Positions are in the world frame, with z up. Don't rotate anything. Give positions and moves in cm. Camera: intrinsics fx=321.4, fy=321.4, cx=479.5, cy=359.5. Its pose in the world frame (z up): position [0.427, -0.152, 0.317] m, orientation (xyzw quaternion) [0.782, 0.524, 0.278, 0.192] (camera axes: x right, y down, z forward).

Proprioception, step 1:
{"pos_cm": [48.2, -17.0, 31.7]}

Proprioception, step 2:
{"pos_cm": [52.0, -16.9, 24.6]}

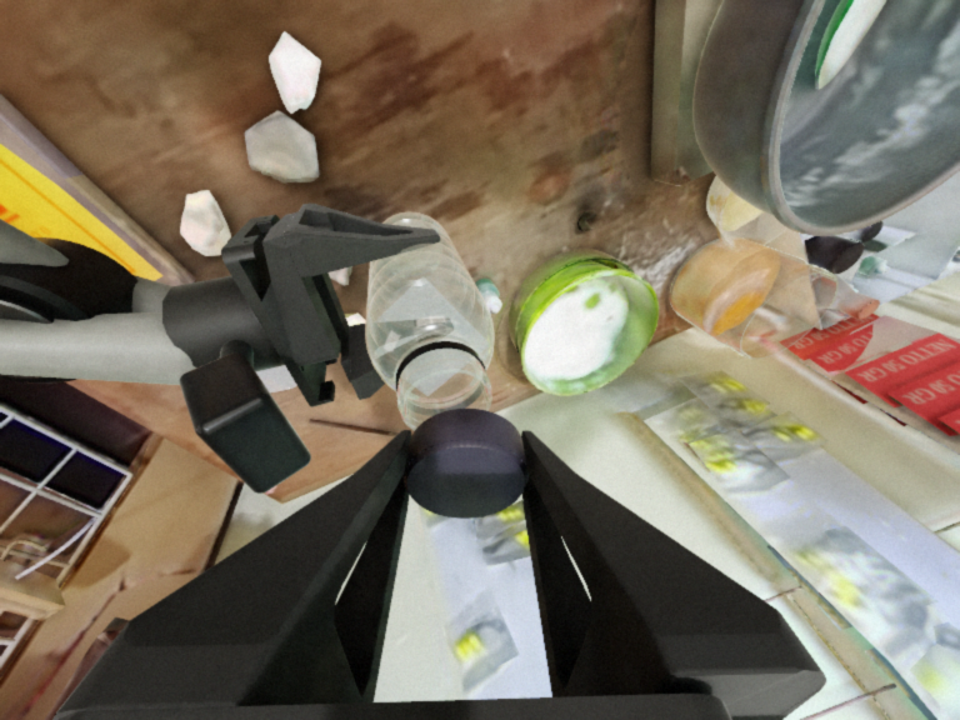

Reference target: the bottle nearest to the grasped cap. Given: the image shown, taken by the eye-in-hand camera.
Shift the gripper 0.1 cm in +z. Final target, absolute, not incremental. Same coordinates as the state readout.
[52.0, -16.9, 24.7]
